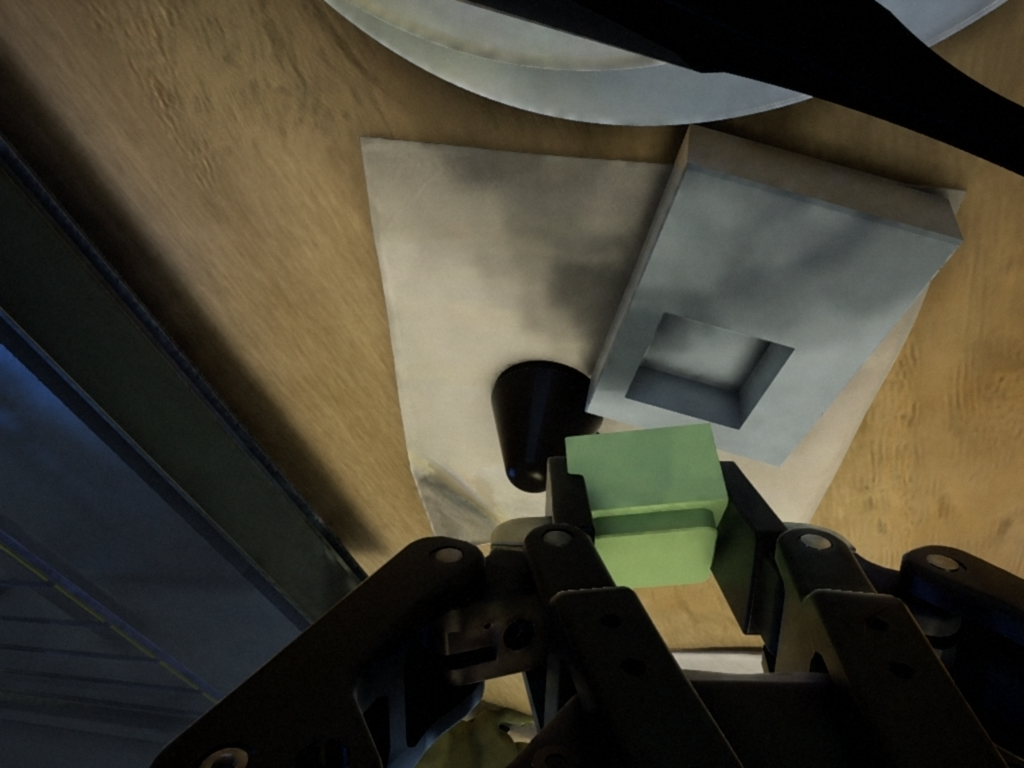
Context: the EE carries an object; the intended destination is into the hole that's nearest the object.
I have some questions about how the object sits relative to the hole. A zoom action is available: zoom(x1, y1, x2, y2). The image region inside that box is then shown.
zoom(480, 270, 950, 740)
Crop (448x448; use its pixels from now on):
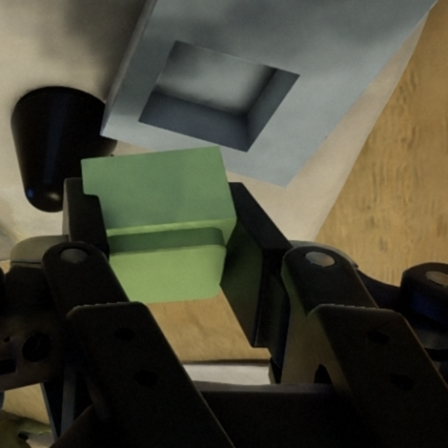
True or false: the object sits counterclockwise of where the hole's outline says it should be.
True.
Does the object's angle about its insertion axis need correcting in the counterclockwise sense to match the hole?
No.
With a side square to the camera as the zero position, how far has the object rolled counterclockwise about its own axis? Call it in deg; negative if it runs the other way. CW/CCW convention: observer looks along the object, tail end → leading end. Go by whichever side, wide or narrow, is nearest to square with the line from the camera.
-4.2
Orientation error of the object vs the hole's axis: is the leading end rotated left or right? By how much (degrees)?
12.5° left
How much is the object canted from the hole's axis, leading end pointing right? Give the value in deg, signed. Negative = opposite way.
-12.5
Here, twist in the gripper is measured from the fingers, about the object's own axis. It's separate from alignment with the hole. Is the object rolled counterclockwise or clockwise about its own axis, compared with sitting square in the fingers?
counterclockwise
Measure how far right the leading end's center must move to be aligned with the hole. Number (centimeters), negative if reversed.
1.44
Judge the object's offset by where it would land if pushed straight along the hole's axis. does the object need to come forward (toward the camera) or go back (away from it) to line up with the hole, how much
forward, 0.9 mm
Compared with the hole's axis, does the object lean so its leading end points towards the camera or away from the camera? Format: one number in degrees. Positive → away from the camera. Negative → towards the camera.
-4.9
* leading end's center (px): [150, 189]
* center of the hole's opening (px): [213, 99]
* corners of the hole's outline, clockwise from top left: [175, 39], [300, 74], [246, 152], [137, 121]
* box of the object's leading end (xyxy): [80, 145, 219, 227]
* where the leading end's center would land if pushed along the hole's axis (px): [160, 98]
